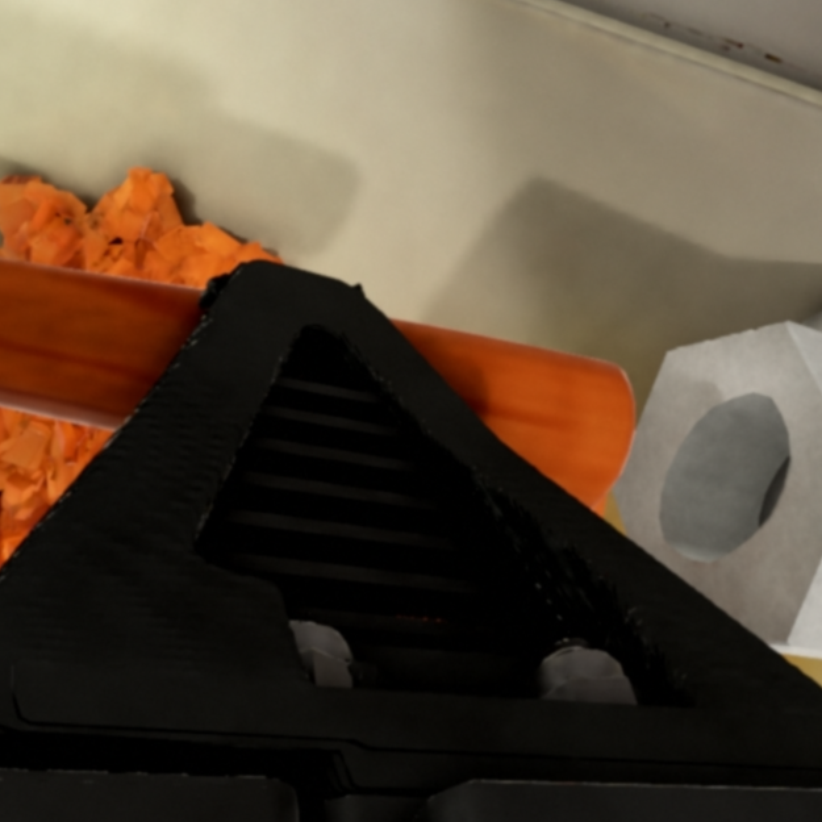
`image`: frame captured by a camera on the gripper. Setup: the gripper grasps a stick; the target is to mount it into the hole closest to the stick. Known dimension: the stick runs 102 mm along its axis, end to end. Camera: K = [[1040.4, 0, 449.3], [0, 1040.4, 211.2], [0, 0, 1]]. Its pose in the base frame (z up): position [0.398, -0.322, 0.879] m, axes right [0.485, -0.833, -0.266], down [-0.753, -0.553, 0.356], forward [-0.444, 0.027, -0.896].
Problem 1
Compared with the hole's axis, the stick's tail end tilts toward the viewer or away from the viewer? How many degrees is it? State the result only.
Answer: 4 degrees away

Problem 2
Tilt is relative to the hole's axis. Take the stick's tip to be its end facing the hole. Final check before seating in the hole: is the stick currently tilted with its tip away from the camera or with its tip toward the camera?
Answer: It is tilted with its tip 4° toward the camera.

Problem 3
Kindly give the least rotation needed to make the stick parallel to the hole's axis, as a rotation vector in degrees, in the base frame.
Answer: [2, 2, -4]

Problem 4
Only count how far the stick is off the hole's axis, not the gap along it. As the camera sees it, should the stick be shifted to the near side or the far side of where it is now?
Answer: the near side

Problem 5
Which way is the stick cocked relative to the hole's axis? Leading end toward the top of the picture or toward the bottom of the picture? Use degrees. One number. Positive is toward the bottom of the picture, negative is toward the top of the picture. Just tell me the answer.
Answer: -2

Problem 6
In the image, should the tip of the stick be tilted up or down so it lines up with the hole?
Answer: down

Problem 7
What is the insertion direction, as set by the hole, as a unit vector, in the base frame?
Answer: [0.00, -0.86, -0.52]

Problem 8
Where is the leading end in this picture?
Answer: (598, 449)

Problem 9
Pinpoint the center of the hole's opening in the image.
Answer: (720, 479)

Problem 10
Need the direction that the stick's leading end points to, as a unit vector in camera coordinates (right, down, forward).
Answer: [0.89, 0.25, 0.37]

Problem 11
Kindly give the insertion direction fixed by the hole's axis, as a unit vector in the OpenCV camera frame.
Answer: [0.85, 0.29, 0.44]

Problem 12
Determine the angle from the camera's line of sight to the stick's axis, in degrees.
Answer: 57

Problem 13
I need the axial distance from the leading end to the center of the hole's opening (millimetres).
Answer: 23.3

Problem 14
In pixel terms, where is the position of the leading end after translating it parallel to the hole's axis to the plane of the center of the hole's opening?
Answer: (716, 478)
